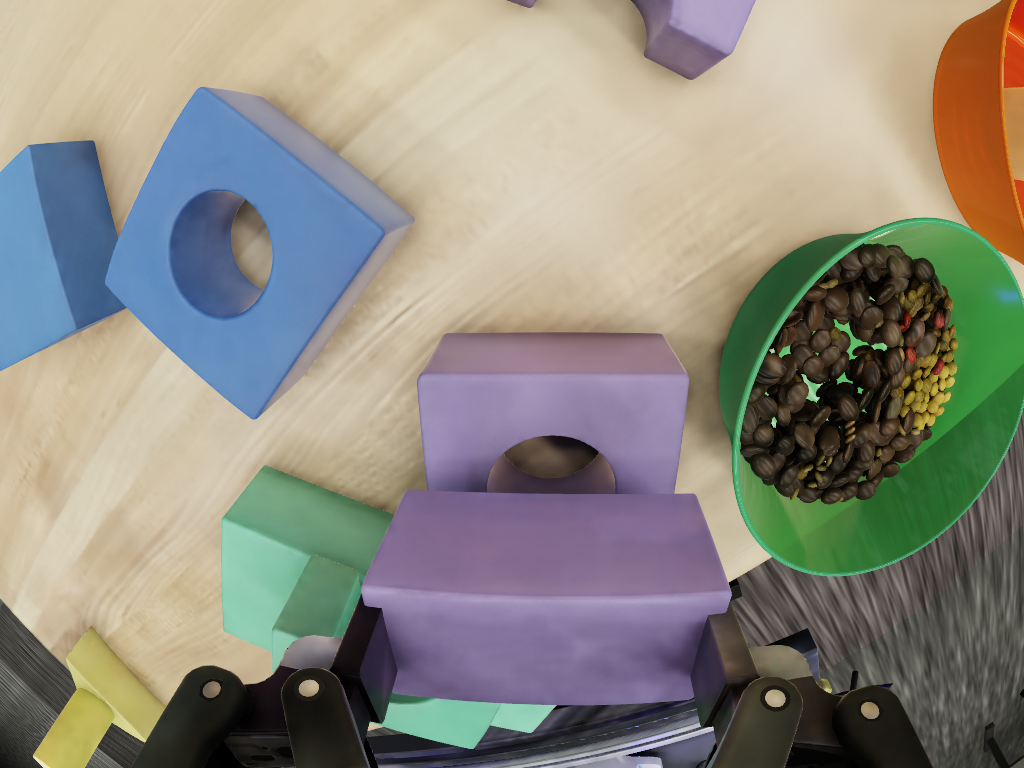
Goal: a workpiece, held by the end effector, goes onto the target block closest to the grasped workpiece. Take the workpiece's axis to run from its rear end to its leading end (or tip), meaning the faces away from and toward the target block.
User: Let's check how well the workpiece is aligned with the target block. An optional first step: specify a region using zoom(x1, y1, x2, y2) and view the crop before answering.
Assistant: zoom(280, 228, 820, 768)
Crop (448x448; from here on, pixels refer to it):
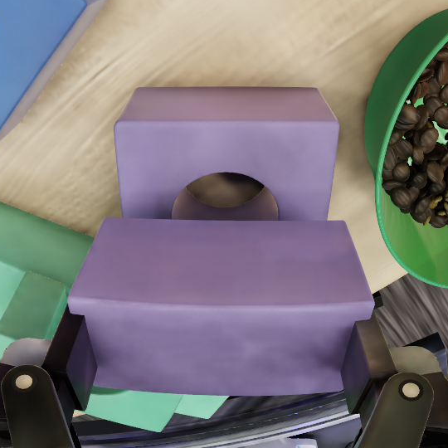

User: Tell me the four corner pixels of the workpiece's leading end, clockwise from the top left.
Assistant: (102, 215), (345, 218), (327, 306), (116, 302)

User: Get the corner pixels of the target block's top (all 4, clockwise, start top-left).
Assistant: (110, 120), (342, 121), (314, 294), (130, 292)

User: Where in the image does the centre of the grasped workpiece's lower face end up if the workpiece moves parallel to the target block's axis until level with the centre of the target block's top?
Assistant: (223, 232)

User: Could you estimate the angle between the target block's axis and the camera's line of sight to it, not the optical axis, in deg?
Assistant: 34.0°

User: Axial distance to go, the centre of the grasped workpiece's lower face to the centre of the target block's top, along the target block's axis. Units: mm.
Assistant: 20.0 mm

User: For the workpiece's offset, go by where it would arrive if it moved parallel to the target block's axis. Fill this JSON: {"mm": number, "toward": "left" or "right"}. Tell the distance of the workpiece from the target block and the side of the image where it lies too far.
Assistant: {"mm": 0.8, "toward": "left"}

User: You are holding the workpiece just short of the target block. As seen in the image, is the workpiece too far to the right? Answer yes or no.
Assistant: No

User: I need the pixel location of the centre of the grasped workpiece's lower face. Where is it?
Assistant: (223, 266)

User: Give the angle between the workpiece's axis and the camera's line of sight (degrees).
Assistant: 40.3°

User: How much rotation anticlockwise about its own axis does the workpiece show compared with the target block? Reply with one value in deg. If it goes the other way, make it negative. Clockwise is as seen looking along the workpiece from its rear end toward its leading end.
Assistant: 0.3

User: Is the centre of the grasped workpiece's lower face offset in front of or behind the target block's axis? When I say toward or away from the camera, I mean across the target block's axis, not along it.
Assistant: behind

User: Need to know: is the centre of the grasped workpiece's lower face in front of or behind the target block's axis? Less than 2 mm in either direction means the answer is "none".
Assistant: behind

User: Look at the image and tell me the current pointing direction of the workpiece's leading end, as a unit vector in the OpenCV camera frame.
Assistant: [0.07, -0.38, 0.92]

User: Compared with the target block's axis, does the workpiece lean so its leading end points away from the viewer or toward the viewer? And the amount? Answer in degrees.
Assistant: toward, 0.1°

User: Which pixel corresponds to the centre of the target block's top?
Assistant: (225, 220)

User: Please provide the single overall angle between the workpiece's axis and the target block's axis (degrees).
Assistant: 0.8°
